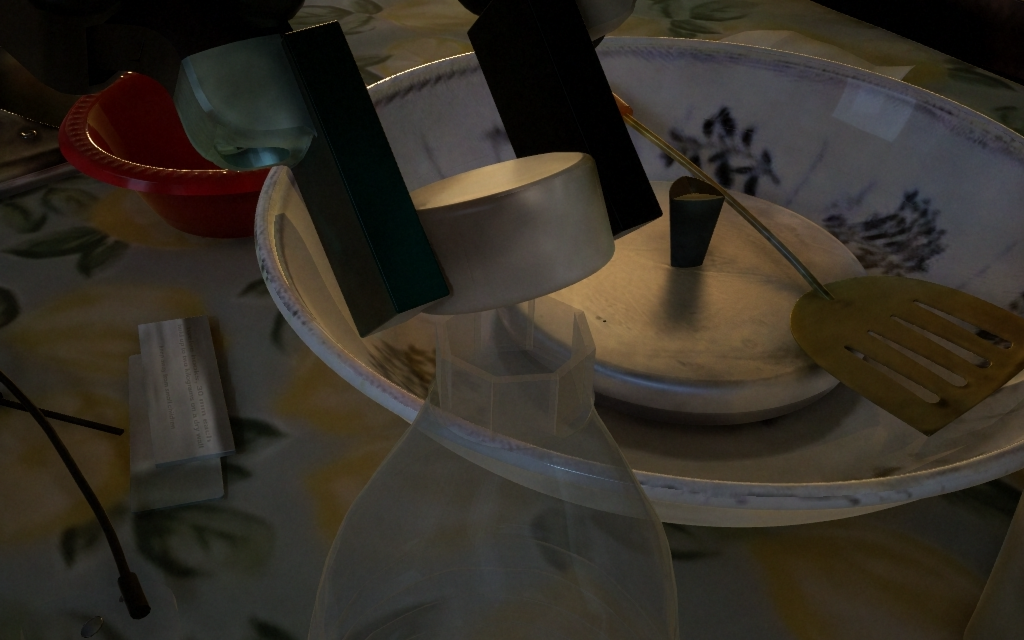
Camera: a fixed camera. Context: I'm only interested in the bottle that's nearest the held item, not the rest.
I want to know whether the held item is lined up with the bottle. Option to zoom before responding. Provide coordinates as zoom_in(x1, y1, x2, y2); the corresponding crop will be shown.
zoom_in(310, 110, 680, 480)
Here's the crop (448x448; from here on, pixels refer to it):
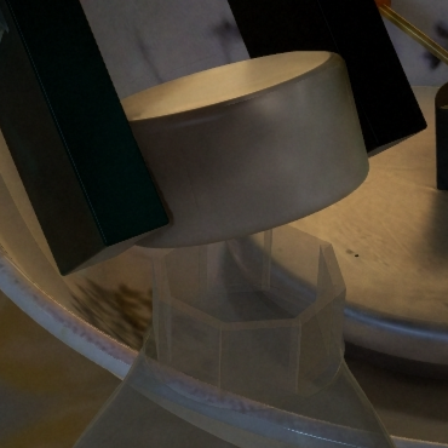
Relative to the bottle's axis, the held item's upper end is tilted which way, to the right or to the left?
Left
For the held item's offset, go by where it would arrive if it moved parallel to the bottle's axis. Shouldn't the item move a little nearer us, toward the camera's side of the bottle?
No
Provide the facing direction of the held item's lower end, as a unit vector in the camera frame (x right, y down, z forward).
[0.26, 0.93, 0.26]
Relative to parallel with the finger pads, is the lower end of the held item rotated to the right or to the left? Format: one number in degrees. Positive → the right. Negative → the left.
0
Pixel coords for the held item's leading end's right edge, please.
(372, 174)
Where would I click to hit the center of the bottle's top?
(247, 270)
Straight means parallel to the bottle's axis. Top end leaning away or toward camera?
away
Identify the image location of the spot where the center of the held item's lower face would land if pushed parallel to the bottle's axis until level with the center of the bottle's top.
(243, 284)
